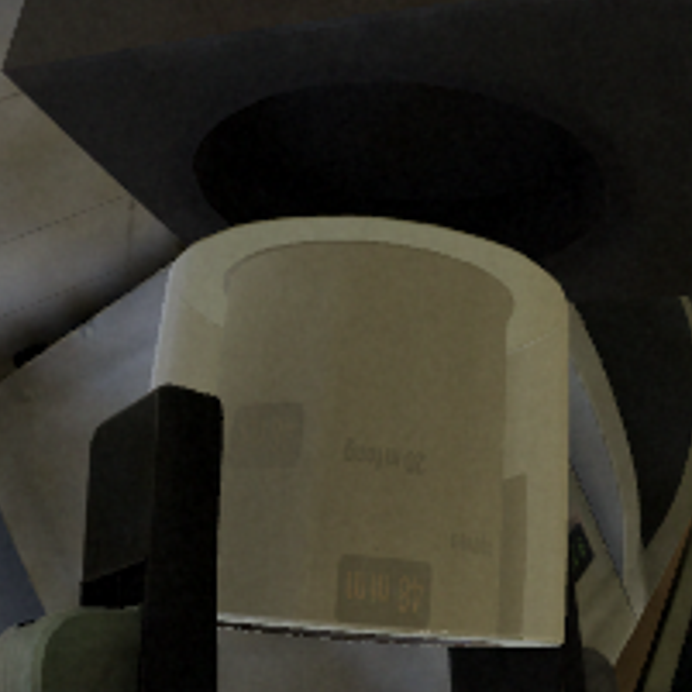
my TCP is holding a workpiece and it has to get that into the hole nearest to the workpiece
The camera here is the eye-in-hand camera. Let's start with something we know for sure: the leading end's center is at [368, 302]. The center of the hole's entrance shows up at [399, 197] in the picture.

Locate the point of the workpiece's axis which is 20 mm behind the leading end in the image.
[357, 435]
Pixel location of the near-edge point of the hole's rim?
[412, 81]
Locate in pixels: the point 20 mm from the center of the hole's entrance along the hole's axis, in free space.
[389, 328]
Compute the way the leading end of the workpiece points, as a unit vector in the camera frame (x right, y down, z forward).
[0.06, -0.89, 0.45]
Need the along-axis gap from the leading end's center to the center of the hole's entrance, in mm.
13.4 mm
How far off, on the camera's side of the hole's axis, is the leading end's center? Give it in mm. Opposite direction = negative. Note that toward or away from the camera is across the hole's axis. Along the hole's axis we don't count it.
-8.2
